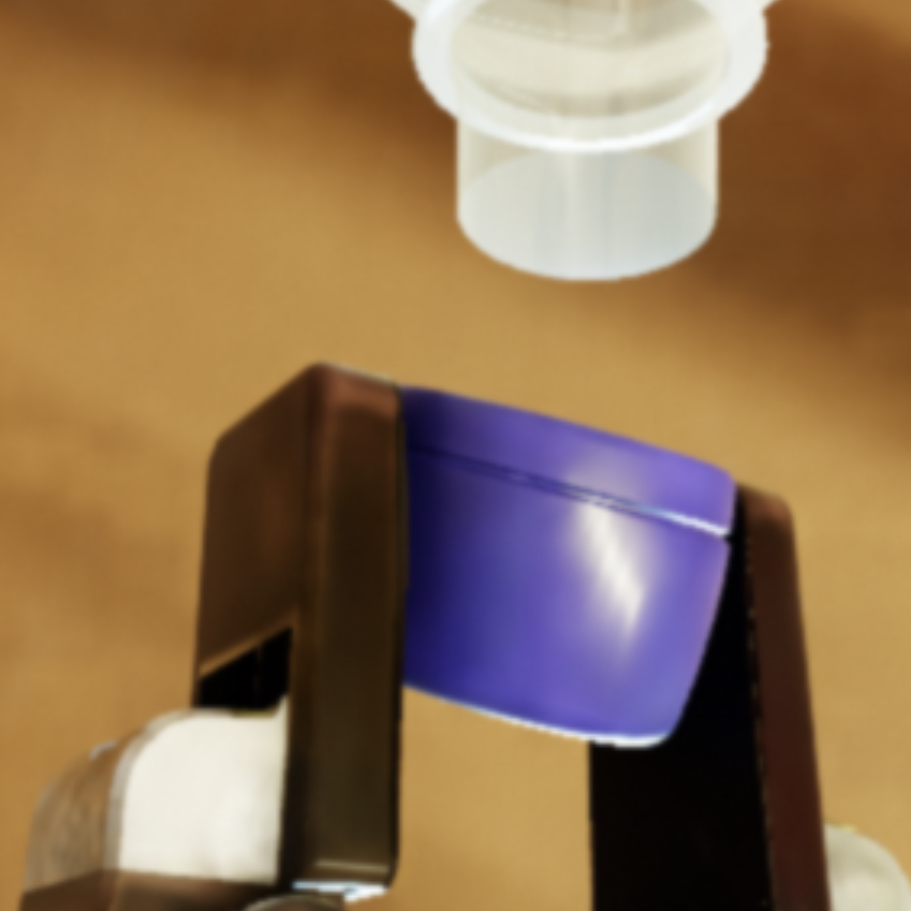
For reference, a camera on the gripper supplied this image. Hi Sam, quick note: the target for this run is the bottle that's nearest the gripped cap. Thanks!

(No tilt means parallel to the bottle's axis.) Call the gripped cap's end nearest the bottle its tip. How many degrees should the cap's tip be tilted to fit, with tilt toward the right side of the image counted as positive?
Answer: -13°

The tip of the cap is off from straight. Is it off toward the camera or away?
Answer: toward

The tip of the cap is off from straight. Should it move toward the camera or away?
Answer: away

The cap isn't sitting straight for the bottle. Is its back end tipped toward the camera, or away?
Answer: Away

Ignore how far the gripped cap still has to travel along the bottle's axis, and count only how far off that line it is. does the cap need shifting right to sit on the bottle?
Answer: yes

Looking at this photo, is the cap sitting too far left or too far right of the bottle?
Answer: It's sitting too far left.

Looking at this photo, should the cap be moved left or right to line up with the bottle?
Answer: It should be moved right.
